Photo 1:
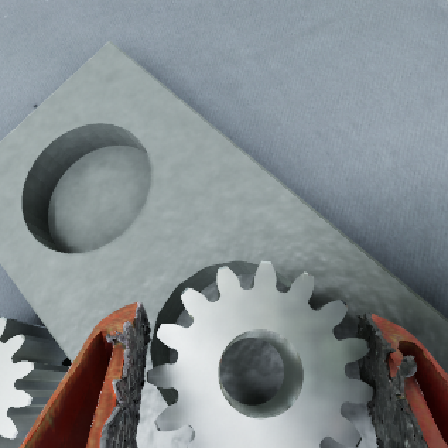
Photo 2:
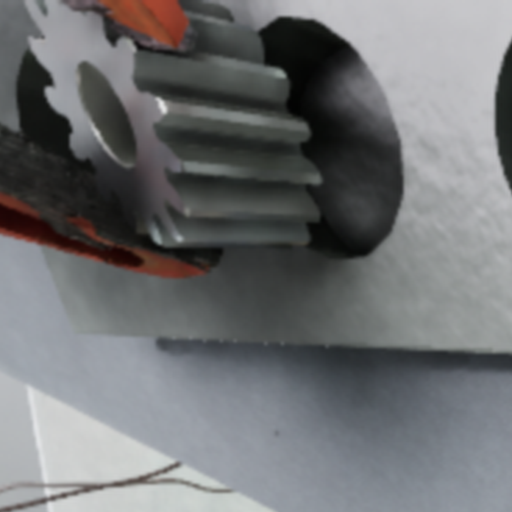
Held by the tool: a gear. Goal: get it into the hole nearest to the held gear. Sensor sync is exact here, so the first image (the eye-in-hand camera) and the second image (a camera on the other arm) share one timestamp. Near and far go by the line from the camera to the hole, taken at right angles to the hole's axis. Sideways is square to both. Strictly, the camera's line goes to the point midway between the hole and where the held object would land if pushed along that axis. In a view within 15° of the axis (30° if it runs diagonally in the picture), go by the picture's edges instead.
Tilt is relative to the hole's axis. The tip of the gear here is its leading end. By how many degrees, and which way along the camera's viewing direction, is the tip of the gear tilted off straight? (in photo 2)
10° toward the camera
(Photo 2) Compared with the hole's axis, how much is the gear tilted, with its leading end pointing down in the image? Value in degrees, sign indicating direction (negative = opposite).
-10
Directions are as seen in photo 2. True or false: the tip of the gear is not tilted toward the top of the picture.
False
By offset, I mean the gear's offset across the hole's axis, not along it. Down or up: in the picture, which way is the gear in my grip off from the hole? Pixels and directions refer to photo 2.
down
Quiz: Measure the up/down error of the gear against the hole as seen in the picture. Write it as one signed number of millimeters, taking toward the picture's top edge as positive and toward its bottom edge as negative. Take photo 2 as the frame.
-2 mm
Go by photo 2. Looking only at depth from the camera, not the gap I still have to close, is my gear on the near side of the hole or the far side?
It's on the far side.
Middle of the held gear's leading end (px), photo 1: (251, 370)
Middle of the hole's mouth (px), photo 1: (232, 345)
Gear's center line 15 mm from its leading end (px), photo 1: (256, 372)
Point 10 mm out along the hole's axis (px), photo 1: (223, 341)
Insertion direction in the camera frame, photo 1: [0.24, 0.34, 0.91]
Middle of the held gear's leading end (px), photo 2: (254, 135)
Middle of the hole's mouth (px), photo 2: (318, 145)
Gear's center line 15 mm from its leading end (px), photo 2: (171, 124)
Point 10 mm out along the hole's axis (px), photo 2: (274, 130)
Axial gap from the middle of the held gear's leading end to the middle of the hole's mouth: 7 mm
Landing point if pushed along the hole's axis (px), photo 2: (286, 145)
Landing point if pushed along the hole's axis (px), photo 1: (256, 372)
